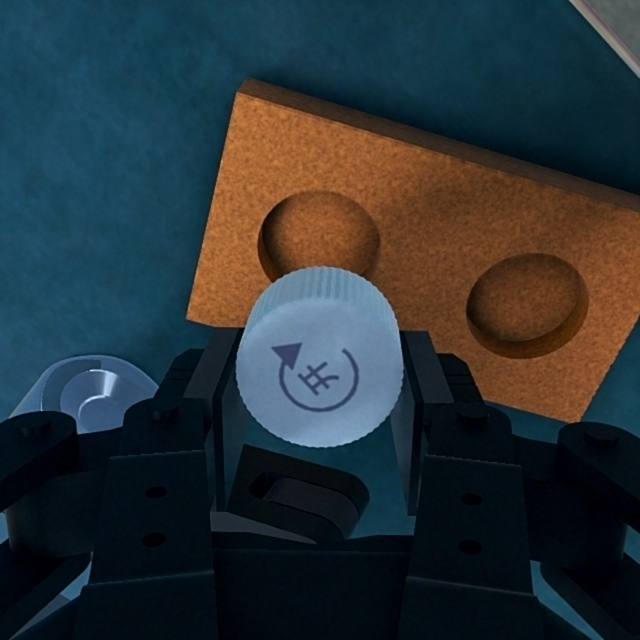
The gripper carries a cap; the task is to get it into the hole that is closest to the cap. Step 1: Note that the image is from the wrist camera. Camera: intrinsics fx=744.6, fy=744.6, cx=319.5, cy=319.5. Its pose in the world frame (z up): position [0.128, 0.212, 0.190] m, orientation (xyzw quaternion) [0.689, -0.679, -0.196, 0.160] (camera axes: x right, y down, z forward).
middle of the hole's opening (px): [318, 249]
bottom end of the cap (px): [322, 339]
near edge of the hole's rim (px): [325, 190]
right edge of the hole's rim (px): [380, 256]
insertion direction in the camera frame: [0.05, -0.49, 0.87]
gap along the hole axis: 67.0 mm
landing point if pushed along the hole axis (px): [334, 219]
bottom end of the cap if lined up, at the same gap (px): [302, 375]

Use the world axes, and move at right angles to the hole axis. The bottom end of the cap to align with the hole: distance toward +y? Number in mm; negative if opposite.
4.4

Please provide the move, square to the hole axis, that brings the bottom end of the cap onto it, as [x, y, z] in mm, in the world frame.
[-9.2, 4.4, 0.0]

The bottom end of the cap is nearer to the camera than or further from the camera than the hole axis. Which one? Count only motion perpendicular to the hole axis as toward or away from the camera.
nearer

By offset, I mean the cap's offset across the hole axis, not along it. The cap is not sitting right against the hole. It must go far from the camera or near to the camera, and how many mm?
Far from the camera, by 9.6 mm.

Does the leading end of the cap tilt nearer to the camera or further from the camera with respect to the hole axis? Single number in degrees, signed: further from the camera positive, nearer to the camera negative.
8.6

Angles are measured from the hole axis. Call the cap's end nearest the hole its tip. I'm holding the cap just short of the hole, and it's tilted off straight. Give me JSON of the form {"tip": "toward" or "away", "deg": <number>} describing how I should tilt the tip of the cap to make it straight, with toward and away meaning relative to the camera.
{"tip": "toward", "deg": 8.6}

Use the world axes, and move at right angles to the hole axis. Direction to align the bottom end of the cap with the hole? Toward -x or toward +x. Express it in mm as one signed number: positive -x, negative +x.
9.2

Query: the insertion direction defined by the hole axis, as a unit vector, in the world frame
[0.00, 0.00, -1.00]

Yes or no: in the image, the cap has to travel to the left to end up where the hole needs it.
Yes
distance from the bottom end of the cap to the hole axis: 10.2 mm
